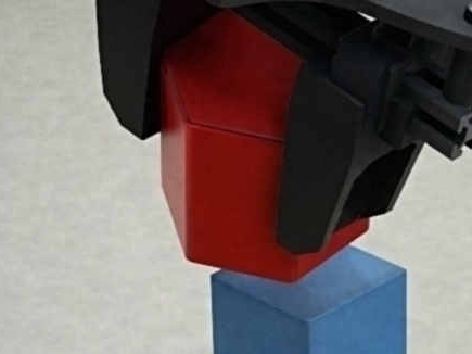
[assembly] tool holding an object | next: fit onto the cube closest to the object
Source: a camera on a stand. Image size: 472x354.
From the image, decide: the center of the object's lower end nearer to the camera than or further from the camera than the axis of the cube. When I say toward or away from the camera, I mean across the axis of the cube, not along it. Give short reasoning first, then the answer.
Bottom at (264, 207), cube at (308, 271)
Gap along the axis ≈ 16.7 mm
Pushed straight on, it lands at (266, 277)
Its miss has a component of 4.9 px nearer to the camera
Scale that way ≈ 2.24 px/mm
Offset = 4.9 / 2.24 = 2.2 mm
Final answer: nearer

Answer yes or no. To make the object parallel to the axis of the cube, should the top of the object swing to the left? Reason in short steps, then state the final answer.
Bottom at (264, 207)
30 mm back along its center line: (266, 104)
If it were straight, that would be at (260, 76)
The difference has a component of 6.0 px to the right
At about 4.92 px/mm, that's 6.0 / 4.92 = 1.2 mm
Its top leans asin(1.2 / 30) = 2° that way, so its bottom points to the left
Final answer: yes

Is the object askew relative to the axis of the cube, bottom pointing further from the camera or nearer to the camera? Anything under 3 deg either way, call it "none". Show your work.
If it were straight, the object would be seen about 63° from end-on
It's seen about 44° from end-on
Its top leans 63 - 44 = 19° nearer to the camera, so its bottom points further from the camera
Final answer: further
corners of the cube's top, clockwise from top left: (207, 274), (308, 224), (409, 268), (308, 321)
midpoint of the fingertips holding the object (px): (245, 170)
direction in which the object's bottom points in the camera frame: [-0.02, 0.69, 0.72]
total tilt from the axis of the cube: 20 deg
